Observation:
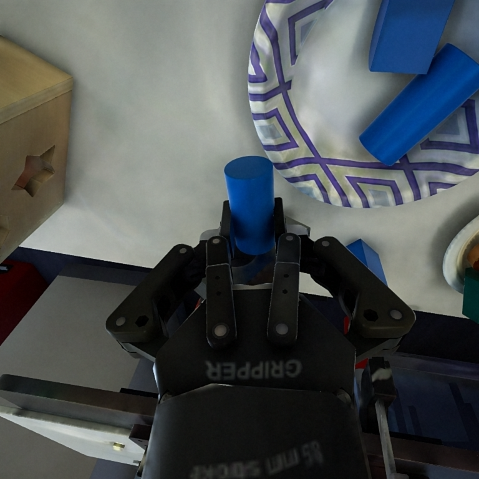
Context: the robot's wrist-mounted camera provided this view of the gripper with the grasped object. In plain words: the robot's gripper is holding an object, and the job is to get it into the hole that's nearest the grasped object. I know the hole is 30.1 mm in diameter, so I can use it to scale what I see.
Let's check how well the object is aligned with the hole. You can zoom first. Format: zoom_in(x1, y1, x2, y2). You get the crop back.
zoom_in(210, 150, 370, 310)
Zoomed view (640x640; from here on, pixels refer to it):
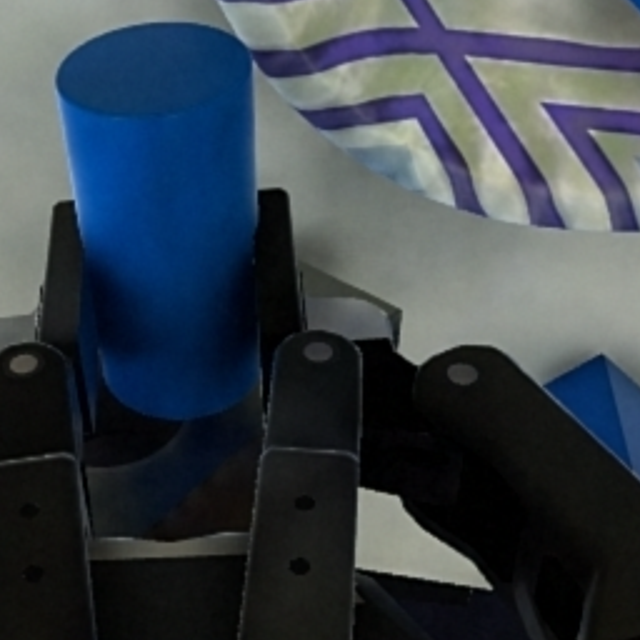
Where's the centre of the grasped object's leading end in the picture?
(182, 363)
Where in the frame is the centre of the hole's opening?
(107, 407)
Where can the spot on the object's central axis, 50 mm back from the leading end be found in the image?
(158, 124)
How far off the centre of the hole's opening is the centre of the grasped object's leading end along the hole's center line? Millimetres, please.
9.6 mm
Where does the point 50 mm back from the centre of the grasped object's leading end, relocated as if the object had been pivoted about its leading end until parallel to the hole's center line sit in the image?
(164, 127)
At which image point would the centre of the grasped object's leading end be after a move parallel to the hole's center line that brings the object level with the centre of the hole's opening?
(185, 400)
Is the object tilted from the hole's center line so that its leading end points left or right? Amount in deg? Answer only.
Right, 1 degree
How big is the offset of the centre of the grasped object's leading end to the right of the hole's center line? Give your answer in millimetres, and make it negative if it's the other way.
14.9
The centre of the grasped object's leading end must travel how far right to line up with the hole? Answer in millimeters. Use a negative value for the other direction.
-14.9
